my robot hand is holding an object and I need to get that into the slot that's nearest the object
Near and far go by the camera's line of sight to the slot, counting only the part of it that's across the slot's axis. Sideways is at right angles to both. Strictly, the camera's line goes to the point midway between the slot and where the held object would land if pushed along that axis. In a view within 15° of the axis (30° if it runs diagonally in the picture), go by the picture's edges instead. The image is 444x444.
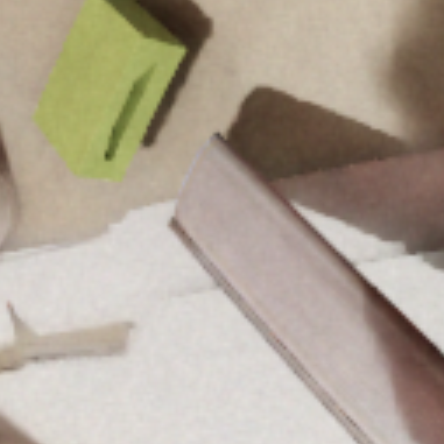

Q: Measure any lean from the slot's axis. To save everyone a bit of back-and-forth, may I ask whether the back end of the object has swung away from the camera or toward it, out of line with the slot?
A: Toward
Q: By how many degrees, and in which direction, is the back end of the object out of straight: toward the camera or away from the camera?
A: 2°, toward the camera
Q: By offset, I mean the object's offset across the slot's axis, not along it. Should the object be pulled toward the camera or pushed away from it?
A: pulled
